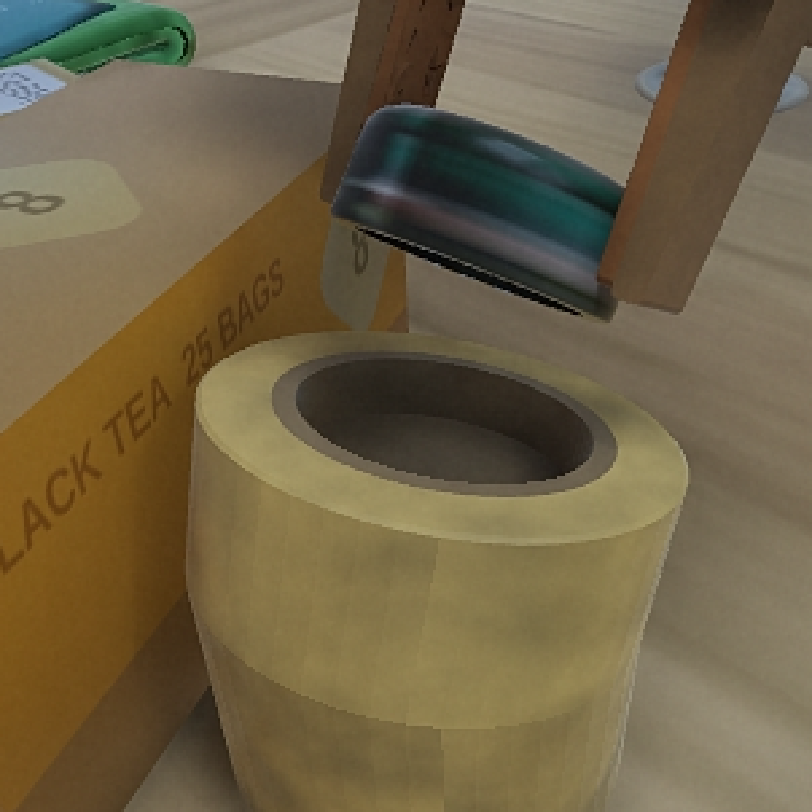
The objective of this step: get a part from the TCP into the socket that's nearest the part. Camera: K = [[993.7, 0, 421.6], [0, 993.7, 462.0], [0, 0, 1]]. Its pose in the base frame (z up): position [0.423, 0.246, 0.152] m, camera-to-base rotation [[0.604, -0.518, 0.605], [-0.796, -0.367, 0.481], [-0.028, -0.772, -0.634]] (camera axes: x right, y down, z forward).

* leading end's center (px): (469, 272)
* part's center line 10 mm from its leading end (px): (495, 202)
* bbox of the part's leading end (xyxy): [327, 216, 610, 325]
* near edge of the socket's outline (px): (434, 478)
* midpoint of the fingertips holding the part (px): (489, 246)
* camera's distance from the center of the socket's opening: 14.6 cm
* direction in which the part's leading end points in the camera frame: [-0.36, 0.92, 0.15]
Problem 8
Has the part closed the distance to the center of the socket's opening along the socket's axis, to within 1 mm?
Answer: no
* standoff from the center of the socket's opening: 21.0 mm
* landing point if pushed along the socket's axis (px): (444, 411)
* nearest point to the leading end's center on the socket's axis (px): (470, 273)
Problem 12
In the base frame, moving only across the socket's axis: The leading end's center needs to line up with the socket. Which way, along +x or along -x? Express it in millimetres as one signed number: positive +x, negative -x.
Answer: -0.5
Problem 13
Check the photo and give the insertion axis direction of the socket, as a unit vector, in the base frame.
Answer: [-0.30, 0.00, -0.95]
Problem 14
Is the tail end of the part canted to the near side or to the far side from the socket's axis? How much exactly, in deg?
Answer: far side, 17°
